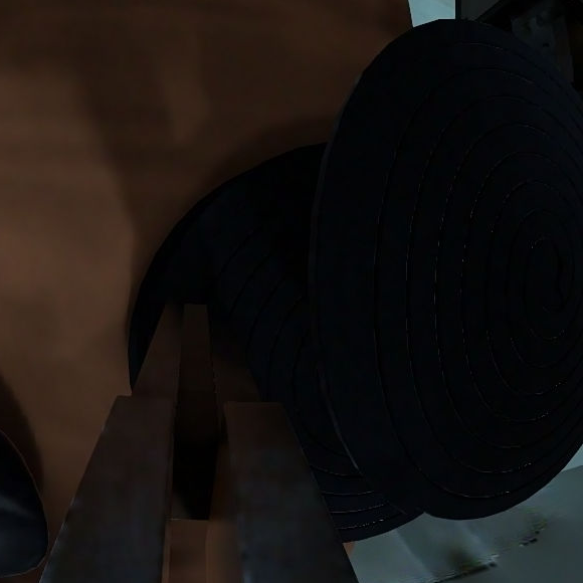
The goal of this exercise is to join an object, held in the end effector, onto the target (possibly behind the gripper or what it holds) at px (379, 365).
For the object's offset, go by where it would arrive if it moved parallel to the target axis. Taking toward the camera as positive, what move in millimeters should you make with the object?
24.7 mm

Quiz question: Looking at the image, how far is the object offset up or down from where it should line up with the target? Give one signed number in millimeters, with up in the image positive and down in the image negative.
+28.2 mm

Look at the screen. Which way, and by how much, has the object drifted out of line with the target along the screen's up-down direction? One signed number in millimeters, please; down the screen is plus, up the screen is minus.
-28.2 mm

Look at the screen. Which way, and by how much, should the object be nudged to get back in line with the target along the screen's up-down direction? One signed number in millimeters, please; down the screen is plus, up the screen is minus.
+28.2 mm

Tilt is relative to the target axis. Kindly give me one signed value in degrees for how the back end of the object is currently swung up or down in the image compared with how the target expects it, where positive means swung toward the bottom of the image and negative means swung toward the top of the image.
+2°
